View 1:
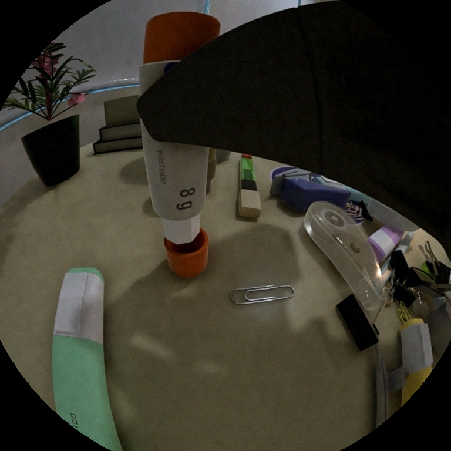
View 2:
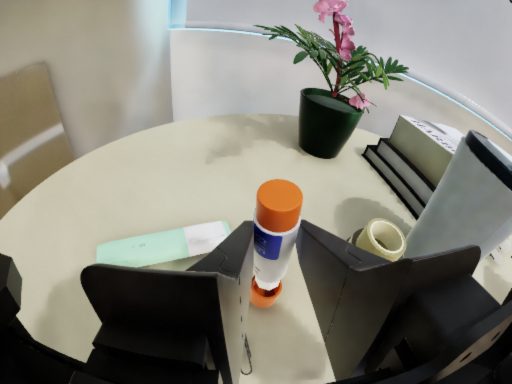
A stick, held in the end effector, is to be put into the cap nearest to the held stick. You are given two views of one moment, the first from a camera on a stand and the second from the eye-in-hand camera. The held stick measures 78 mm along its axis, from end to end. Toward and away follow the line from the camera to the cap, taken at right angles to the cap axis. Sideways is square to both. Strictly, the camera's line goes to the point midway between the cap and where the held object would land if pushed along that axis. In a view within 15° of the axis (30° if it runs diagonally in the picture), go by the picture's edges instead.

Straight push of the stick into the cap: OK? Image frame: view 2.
No. Swing the stick's rear end 5° right and 4° farther from the camera, pivoting on its leading end. Shift the stick 2 mm closer to the camera. Then guide it straight in.
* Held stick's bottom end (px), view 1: (181, 229)
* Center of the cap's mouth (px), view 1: (185, 238)
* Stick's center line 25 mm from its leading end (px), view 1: (177, 183)
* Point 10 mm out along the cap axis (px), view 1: (184, 222)
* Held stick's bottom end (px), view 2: (267, 278)
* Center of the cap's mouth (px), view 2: (266, 284)
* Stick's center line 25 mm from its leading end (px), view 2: (270, 260)
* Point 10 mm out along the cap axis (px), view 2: (269, 278)
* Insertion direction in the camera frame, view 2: [-0.13, 0.73, 0.67]
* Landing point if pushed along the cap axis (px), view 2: (266, 282)
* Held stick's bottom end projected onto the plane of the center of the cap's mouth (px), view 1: (182, 238)
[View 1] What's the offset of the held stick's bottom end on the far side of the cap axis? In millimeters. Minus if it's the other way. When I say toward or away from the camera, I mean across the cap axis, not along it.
1
